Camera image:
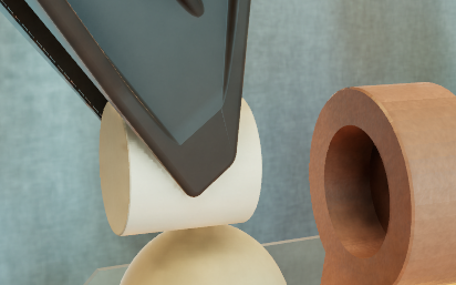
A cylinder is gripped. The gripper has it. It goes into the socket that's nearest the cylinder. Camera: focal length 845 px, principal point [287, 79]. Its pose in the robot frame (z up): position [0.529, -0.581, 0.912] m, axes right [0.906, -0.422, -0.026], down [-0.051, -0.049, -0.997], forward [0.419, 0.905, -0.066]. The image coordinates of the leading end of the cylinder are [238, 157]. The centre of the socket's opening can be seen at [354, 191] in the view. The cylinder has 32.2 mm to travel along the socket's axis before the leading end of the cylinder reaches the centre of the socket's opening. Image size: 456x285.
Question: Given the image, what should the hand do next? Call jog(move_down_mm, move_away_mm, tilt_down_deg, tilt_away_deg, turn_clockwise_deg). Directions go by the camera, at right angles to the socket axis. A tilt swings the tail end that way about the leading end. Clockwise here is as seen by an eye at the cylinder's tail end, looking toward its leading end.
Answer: jog(10.8, 6.6, 1, 0, 0)
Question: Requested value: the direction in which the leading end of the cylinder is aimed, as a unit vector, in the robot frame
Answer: [1.00, -0.01, -0.02]
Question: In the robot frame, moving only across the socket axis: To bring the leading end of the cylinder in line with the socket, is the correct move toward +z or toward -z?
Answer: -z
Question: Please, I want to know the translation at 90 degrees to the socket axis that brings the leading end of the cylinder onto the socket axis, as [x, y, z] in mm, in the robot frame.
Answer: [0.0, 4.3, -11.9]
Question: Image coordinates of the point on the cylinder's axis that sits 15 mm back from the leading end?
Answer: [173, 162]
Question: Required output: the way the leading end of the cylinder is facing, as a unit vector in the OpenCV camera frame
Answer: [0.91, -0.03, 0.41]
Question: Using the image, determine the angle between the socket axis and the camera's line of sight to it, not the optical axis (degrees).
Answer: 61°
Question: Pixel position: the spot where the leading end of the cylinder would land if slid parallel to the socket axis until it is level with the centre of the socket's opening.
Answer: [362, 145]
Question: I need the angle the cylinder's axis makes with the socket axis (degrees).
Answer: 1°
